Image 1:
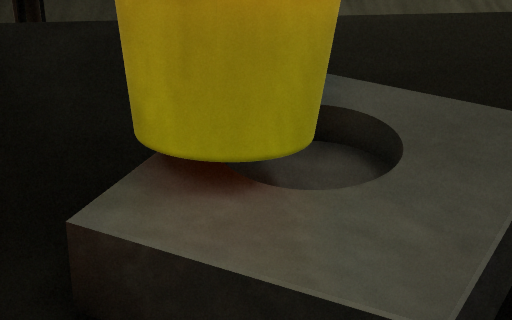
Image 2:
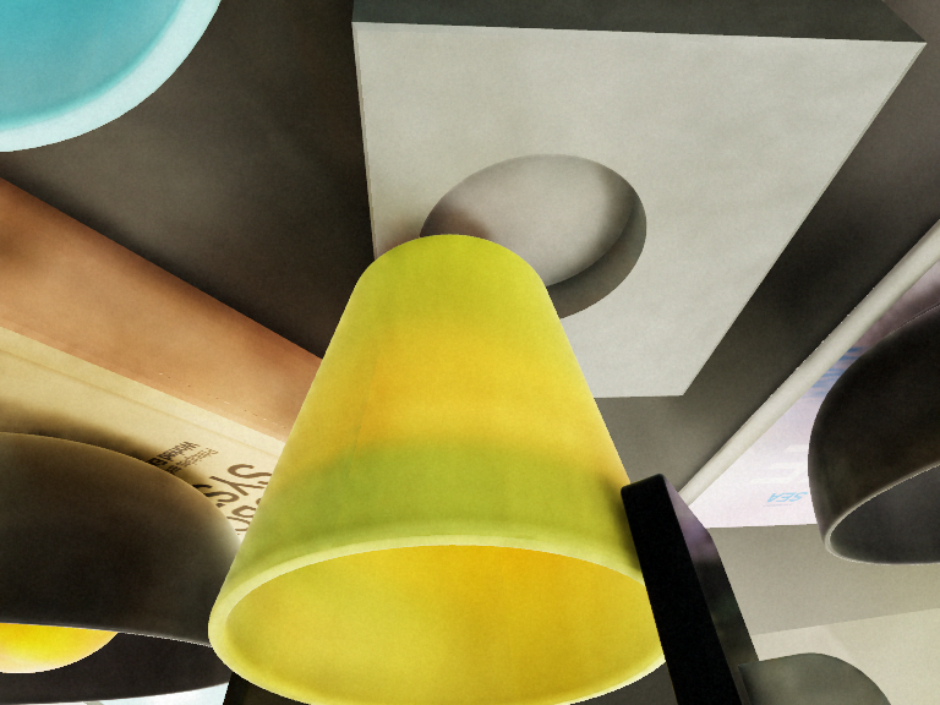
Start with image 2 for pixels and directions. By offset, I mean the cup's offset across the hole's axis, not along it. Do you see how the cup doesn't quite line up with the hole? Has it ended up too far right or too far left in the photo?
It's ended up too far left.
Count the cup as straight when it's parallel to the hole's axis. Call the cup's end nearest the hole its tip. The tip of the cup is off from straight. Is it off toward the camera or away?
away
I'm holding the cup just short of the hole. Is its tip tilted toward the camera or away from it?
Away from the camera.
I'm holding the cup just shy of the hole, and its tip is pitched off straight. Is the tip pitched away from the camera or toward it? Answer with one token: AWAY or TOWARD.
AWAY
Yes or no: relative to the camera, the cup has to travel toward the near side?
Yes
